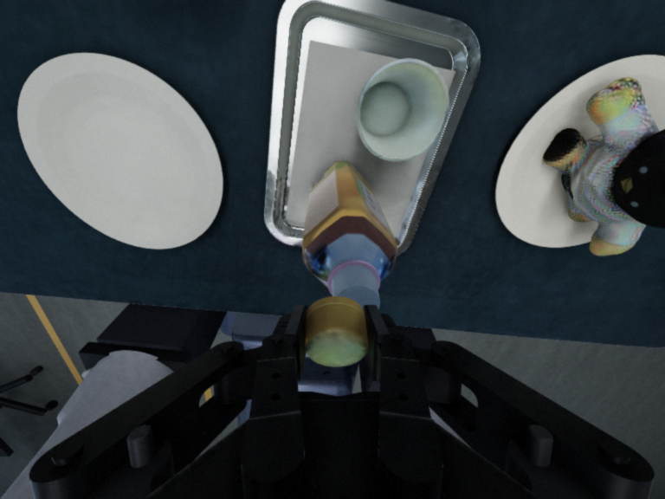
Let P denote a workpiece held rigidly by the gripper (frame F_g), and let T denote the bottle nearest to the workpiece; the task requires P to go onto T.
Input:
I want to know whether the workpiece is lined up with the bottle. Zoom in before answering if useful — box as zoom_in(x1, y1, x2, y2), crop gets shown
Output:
zoom_in(240, 260, 410, 430)
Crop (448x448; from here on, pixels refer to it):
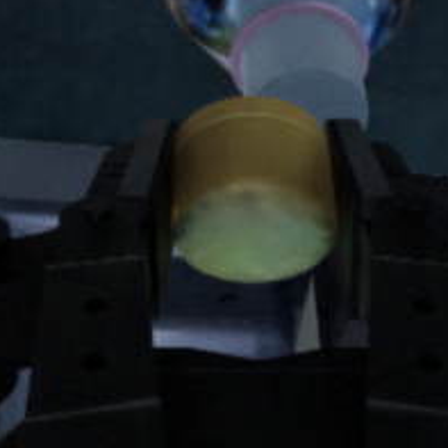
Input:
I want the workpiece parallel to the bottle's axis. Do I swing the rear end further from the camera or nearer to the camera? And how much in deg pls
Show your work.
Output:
If it were straight, the workpiece would be seen about 44° from end-on
It's seen about 49° from end-on
Its rear end leans 49 - 44 = 5° further from the camera, so its leading end points nearer to the camera
So: nearer, 5 degrees
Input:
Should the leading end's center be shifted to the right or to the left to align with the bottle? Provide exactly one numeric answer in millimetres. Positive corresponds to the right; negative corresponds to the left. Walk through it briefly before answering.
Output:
Leading end at (251, 149), bottle at (307, 117)
Gap along the axis ≈ 8.9 mm
Pushed straight on, it lands at (250, 120)
Its miss has a component of 56.9 px to the left
Scale that way ≈ 4.53 px/mm
Offset = 56.9 / 4.53 = 12.6 mm
So: 12.6
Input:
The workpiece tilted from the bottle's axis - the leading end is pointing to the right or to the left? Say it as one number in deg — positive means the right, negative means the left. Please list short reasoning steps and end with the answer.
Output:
Leading end at (251, 149)
20 mm back along its center line: (253, 233)
If it were straight, that would be at (253, 226)
The difference has a component of 0.7 px to the left
At about 5.35 px/mm, that's 0.7 / 5.35 = 0.1 mm
Its rear end leans asin(0.1 / 20) = 0° that way
So: 0
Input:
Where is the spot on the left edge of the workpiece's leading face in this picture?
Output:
(175, 154)
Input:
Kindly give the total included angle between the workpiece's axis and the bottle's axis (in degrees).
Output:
5 degrees
